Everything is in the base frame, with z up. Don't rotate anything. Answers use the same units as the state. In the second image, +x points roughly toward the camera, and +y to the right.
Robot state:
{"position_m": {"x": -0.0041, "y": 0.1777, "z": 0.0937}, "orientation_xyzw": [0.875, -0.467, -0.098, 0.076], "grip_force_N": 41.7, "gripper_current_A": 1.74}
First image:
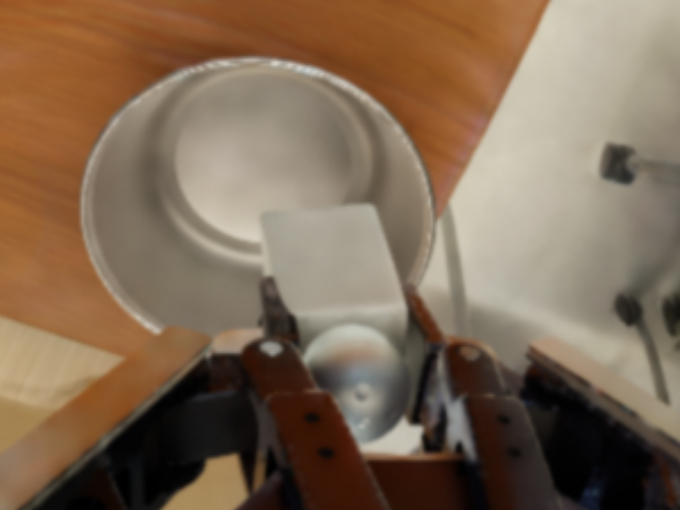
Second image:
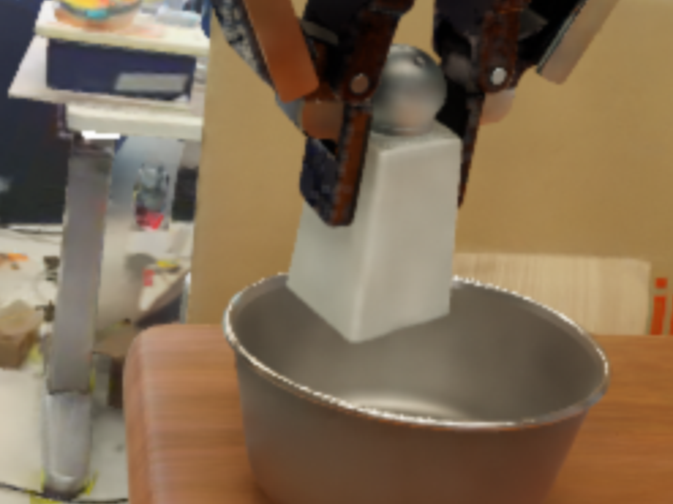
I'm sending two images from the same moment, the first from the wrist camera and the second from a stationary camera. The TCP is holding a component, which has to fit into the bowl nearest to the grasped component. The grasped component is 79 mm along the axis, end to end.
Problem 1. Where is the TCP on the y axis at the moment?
0.1777
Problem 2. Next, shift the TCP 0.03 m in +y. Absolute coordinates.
{"x": -0.0041, "y": 0.2077, "z": 0.0937}
